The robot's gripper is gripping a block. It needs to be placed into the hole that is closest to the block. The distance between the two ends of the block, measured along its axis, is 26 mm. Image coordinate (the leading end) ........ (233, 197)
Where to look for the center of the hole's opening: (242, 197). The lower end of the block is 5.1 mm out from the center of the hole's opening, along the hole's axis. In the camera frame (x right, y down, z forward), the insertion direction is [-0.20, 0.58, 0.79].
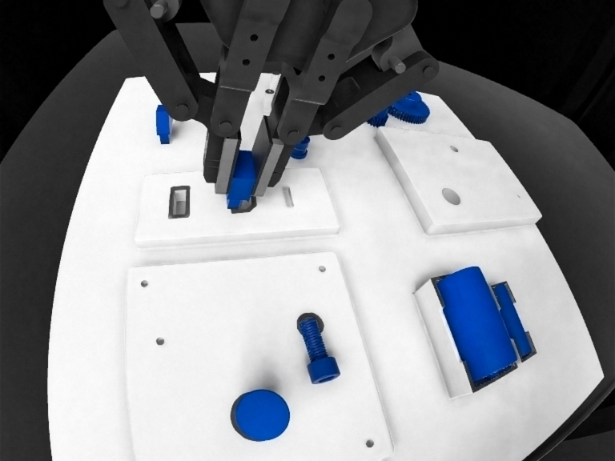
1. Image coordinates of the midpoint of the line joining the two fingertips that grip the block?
(239, 173)
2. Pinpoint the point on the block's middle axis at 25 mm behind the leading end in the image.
(241, 165)
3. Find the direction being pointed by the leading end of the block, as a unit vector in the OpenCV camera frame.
[-0.35, 0.56, 0.75]
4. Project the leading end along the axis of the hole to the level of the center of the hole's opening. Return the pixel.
(233, 203)
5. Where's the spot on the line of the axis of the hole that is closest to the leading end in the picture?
(242, 191)
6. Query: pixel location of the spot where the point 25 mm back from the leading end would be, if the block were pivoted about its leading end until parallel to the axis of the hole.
(234, 164)
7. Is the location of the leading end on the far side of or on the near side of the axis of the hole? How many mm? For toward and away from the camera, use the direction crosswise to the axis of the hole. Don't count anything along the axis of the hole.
near side, 5.0 mm
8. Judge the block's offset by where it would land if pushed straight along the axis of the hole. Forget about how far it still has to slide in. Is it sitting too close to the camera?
Yes
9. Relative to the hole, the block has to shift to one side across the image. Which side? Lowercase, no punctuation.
right
